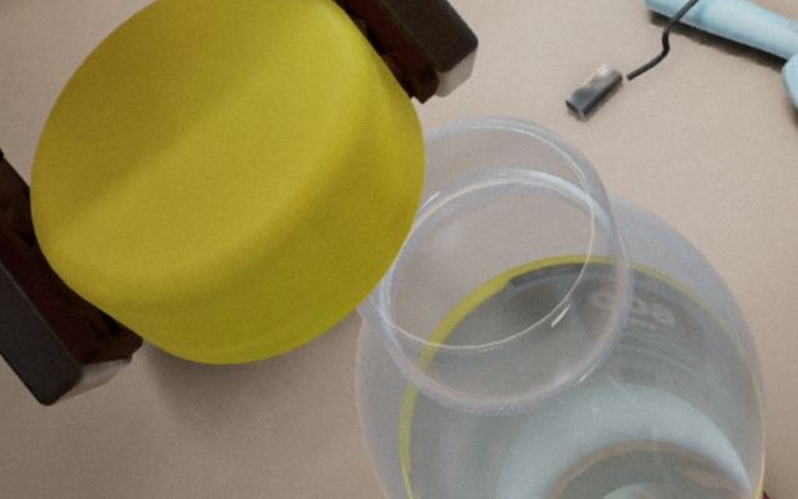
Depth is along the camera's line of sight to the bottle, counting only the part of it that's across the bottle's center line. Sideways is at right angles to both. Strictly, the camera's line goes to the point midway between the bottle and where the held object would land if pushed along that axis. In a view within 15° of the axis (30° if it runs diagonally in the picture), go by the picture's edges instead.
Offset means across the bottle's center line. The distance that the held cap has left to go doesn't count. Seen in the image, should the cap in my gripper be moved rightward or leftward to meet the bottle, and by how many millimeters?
Rightward, 19 mm

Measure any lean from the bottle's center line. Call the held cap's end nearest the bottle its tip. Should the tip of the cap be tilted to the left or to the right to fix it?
The tip should be tilted to the left.

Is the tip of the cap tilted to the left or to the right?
The tip is tilted to the right.
